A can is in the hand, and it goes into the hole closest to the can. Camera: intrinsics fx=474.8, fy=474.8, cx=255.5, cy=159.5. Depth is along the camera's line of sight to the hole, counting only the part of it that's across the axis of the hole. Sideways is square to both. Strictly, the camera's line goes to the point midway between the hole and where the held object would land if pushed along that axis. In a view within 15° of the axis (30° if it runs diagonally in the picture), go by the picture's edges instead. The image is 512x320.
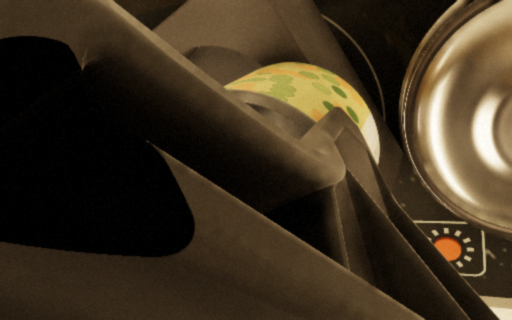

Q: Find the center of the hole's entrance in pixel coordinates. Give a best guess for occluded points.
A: (218, 128)
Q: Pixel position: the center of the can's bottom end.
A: (293, 146)
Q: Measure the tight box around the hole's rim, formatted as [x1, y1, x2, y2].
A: [148, 45, 297, 200]
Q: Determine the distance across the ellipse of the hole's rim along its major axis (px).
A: 166 px
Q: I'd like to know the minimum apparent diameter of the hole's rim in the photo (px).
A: 136 px
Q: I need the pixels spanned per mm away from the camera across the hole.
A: 2.0
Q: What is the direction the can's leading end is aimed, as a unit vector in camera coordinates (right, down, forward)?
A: [0.34, -0.33, 0.88]
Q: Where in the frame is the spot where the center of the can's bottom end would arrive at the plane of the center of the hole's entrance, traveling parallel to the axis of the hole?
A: (296, 143)
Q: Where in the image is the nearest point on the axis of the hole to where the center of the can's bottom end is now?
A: (214, 131)
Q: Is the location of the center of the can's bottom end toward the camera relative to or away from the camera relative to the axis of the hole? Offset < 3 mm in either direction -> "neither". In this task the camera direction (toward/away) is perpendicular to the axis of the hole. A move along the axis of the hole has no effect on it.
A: Toward
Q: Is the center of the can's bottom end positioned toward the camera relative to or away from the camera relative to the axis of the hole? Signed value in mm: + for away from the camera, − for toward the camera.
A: -21
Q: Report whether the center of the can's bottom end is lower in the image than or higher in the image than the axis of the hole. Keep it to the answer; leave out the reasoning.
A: Lower
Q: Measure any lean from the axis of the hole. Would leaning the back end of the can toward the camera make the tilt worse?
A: Yes
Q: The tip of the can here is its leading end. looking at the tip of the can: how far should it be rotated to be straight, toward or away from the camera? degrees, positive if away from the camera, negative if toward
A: -5°
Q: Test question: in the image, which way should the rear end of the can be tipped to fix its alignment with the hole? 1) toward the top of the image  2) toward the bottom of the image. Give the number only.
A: 2
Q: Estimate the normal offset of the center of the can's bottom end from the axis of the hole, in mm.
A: 33 mm
